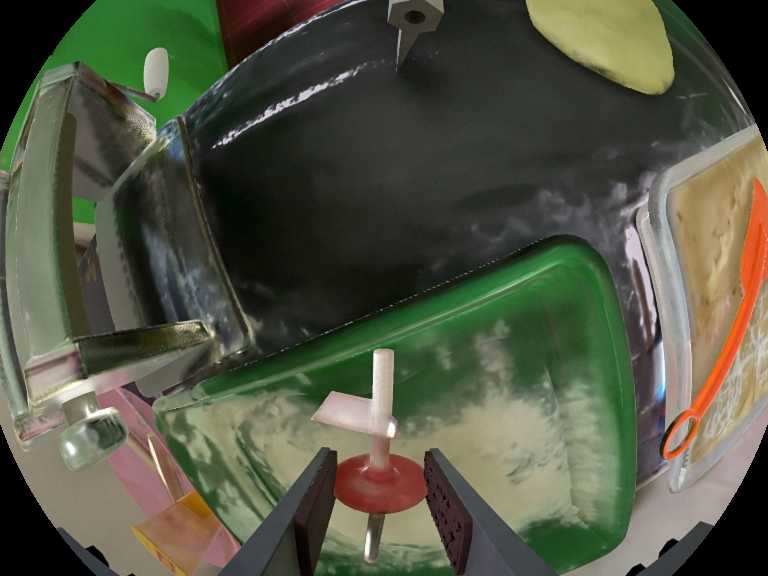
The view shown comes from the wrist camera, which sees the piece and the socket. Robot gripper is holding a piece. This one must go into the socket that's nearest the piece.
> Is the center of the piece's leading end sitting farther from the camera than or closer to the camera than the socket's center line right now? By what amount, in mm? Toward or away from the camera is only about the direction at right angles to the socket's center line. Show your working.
Leading end at [383, 351], socket at [415, 17]
Gap along the axis ≈ 127.0 mm
Pushed straight in, it lands at [399, 16]
Its miss has a component of 0.0 px farther from the camera
Scale that way ≈ 1.65 px/mm
Offset = 0.0 / 1.65 = 0.0 mm
So: 0.0 mm
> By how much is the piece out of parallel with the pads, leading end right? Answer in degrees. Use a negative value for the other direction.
1
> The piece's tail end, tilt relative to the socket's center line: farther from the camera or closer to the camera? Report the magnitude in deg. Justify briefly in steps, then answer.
Leading end at [383, 351]
50 mm back along its center line: [377, 470]
If it were straight, that would be at [377, 468]
The difference has a component of 2.0 px closer to the camera
At about 1.67 px/mm, that's 2.0 / 1.67 = 1.2 mm
Its tail end leans asin(1.2 / 50) = 1° that way, so its leading end points farther from the camera
So: 1° closer
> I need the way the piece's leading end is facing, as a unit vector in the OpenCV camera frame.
[0.05, -1.00, -0.09]
